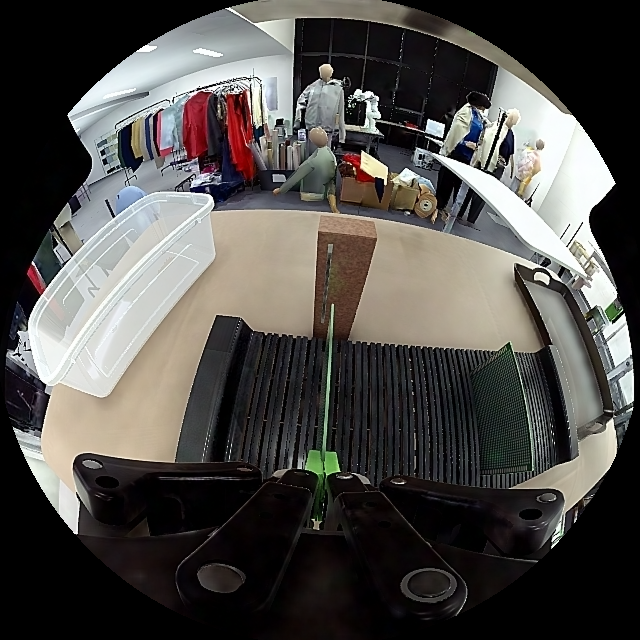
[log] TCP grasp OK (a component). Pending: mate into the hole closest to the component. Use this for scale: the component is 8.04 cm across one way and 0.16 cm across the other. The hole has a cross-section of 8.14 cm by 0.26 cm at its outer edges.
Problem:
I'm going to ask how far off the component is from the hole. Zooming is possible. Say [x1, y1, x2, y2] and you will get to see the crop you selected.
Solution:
[190, 230, 460, 500]
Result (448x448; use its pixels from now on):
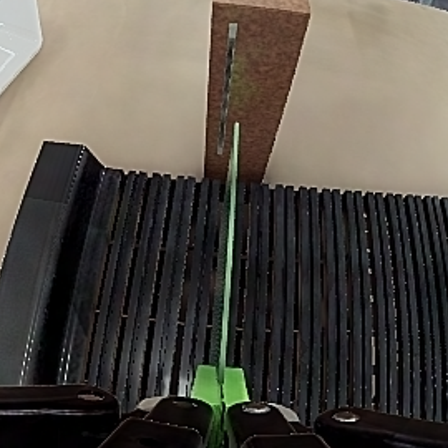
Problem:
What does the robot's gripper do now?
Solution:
Tilt the component's tail end 9° away from the camera, pivoting on its leading end. Move the component 5 mm left and 22 mm towards the camera. Then guide it straight in.
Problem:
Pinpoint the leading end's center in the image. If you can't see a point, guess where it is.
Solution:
(228, 181)
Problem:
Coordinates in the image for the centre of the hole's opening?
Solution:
(225, 101)
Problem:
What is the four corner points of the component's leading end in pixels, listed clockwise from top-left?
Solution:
(235, 122), (238, 122), (222, 224), (220, 224)
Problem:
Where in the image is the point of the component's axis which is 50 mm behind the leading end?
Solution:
(221, 273)
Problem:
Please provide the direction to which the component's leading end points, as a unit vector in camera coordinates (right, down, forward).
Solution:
[0.07, -0.72, 0.69]
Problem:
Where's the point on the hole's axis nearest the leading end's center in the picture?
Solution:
(220, 156)
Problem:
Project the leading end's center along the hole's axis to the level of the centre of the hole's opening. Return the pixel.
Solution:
(232, 129)
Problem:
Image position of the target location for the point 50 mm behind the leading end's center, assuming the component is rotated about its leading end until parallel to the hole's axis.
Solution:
(220, 279)
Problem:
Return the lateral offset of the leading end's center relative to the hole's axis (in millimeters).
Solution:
23 mm
